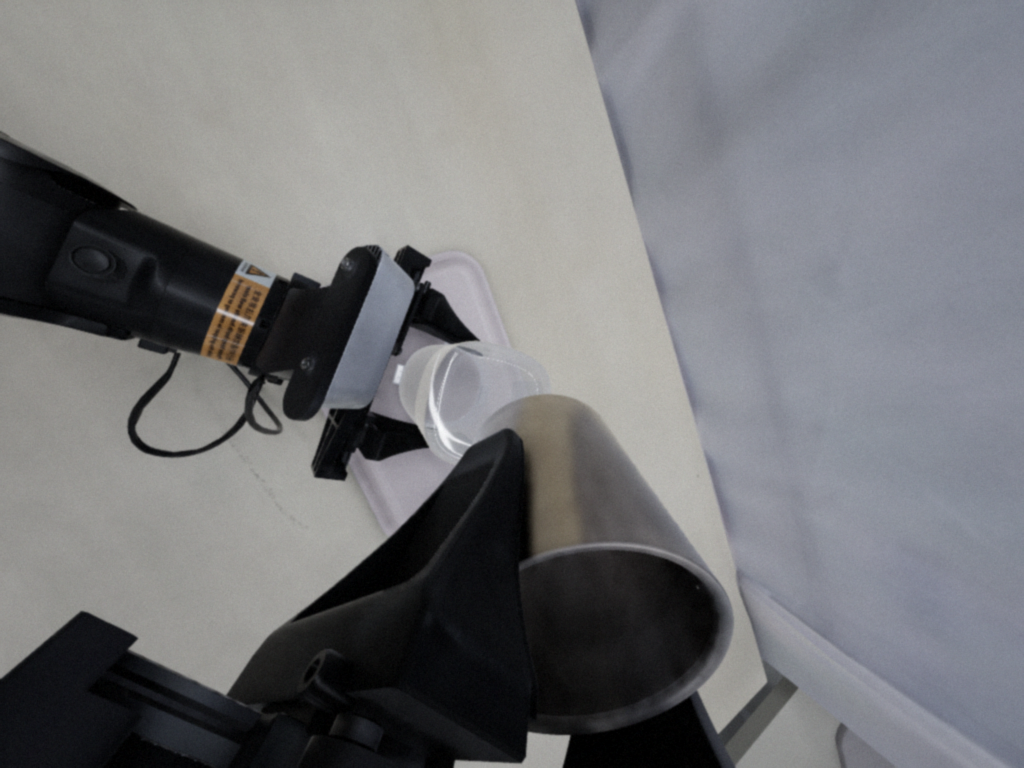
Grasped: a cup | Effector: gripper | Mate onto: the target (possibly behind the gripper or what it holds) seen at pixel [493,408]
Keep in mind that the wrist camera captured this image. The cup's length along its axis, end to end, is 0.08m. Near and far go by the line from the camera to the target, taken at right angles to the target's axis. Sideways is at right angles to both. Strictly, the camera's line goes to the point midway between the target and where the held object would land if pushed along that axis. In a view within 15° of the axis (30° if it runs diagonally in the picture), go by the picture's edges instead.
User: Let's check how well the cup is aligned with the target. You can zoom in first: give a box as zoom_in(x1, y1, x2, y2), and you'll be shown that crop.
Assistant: zoom_in(330, 270, 760, 700)
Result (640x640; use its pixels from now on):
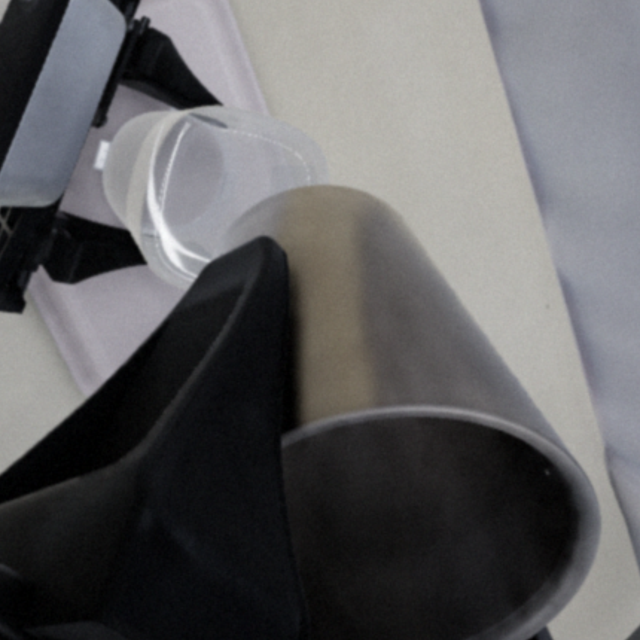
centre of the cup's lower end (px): [317, 286]
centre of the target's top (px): [243, 205]
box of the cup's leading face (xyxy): [207, 185, 425, 372]
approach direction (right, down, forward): [-0.35, -0.06, 0.93]
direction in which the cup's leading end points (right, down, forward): [-0.05, -0.35, 0.93]
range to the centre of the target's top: 16.3 cm
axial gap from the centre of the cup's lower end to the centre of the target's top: 20.0 mm
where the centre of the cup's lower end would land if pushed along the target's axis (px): [292, 269]
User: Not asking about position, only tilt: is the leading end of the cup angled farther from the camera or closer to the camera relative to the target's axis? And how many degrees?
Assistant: farther, 6°
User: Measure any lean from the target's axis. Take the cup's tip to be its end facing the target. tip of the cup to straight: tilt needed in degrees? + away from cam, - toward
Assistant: -6°
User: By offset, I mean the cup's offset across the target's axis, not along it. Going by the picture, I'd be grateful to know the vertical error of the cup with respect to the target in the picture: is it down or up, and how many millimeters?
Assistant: Down, 10.9 mm
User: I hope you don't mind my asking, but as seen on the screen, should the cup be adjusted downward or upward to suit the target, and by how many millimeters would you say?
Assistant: Upward, 10.9 mm
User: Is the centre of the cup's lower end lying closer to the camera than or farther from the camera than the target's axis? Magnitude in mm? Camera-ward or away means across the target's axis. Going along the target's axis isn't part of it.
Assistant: farther, 27.9 mm
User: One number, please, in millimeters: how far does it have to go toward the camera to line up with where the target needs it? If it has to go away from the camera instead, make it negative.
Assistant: +27.9 mm
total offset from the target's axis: 29.9 mm
